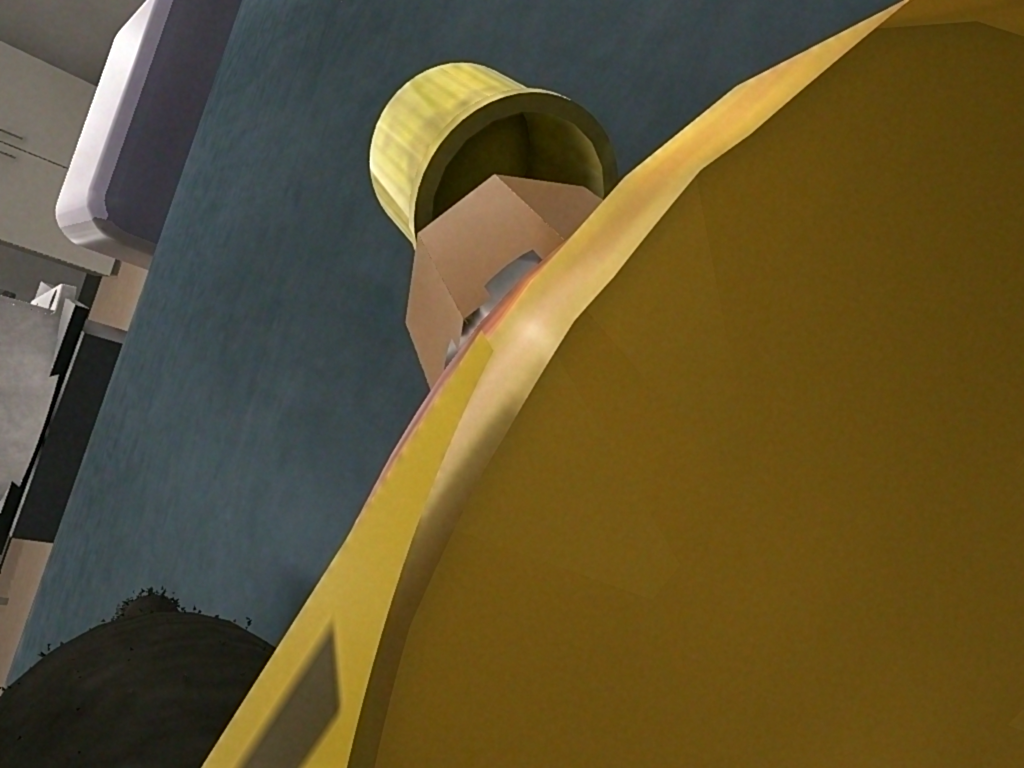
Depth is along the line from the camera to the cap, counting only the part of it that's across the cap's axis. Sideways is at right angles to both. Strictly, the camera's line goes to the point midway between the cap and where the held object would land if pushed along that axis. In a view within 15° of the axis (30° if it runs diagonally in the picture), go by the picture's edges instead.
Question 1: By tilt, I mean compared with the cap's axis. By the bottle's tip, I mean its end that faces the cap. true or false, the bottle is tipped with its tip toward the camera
false
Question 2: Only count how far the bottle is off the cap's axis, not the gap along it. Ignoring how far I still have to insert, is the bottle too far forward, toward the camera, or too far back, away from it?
It's too far forward.
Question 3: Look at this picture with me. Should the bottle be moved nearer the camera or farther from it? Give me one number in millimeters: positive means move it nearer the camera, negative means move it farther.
-10.5 mm
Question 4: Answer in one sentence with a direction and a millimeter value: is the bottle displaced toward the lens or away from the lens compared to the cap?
It is displaced 10.5 mm toward the lens.
